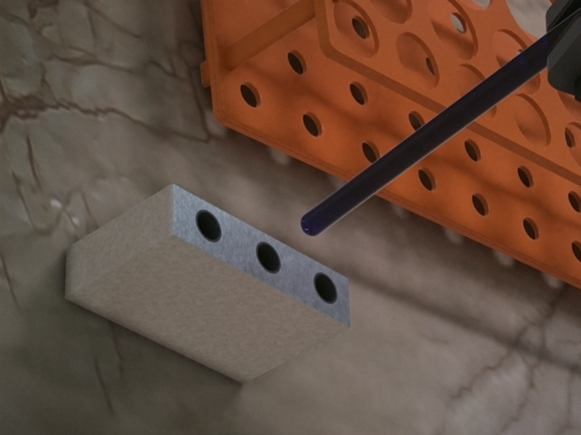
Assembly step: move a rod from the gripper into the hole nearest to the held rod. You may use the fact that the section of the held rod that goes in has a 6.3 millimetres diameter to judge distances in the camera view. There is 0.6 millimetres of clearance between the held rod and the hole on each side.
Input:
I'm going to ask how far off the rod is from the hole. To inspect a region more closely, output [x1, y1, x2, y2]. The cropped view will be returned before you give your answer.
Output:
[220, 140, 410, 330]
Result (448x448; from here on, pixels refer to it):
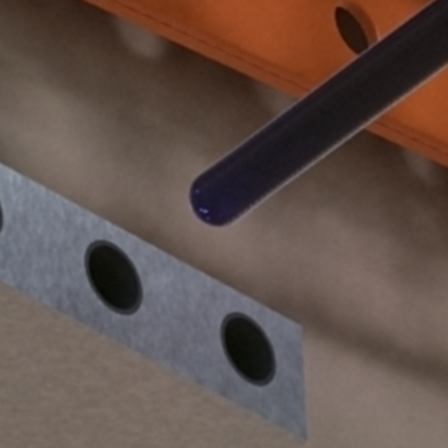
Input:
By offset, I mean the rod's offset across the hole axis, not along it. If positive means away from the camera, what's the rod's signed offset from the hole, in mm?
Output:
+1 mm
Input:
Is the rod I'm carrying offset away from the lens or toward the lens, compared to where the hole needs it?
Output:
It's offset away from the lens.
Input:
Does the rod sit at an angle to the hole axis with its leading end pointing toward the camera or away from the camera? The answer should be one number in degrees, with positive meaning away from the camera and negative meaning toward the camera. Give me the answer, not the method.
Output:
+6
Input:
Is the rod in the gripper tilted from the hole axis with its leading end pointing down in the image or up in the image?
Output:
Down
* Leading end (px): (200, 210)
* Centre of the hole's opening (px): (113, 277)
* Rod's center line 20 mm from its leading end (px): (319, 122)
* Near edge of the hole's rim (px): (95, 287)
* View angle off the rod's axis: 50°
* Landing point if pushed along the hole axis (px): (113, 260)
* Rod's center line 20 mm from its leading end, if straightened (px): (339, 132)
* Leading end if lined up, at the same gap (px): (201, 228)
